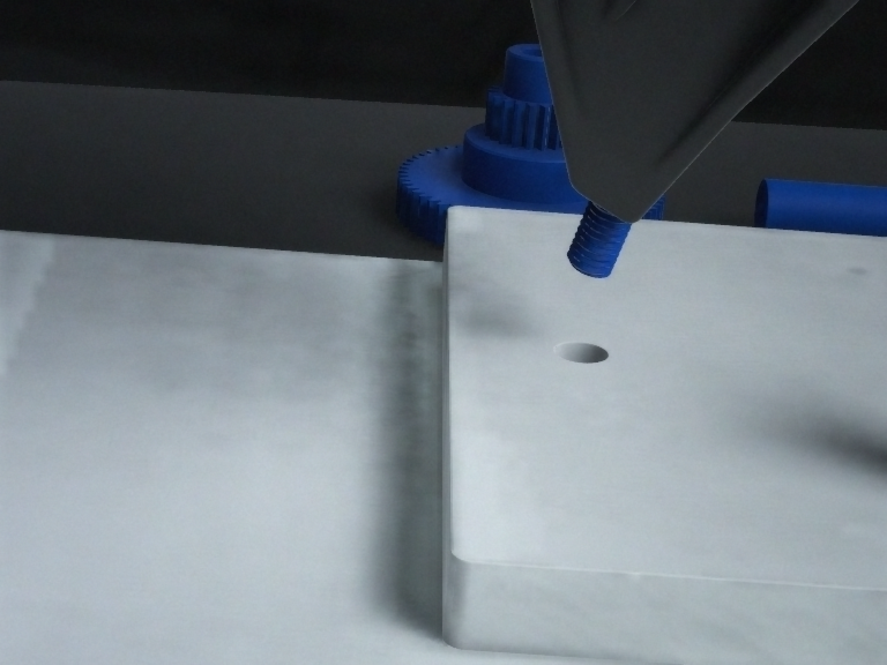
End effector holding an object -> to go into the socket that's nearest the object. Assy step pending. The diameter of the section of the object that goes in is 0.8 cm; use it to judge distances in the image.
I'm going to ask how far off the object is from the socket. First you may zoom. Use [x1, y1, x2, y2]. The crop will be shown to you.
[480, 150, 700, 370]
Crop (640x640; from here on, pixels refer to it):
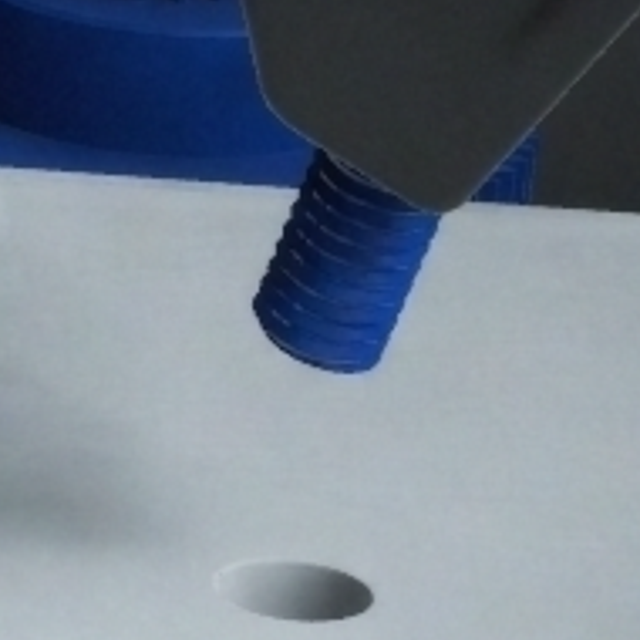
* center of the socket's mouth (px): (294, 588)
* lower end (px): (315, 333)
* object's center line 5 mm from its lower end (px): (345, 262)
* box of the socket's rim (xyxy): [217, 558, 371, 618]
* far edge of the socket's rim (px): (297, 559)
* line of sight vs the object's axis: 60°
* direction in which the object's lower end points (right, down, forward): [-0.30, 0.78, 0.55]
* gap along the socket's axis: 15.8 mm
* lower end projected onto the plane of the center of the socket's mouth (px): (286, 588)
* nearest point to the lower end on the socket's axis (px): (323, 333)
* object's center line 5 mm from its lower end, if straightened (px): (324, 250)

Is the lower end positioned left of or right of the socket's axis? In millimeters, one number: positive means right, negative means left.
-0.4

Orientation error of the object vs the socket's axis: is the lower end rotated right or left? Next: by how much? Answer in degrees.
14° left

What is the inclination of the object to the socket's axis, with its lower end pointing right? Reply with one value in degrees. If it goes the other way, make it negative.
-14

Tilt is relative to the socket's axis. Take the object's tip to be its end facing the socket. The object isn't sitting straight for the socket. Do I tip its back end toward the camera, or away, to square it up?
Away
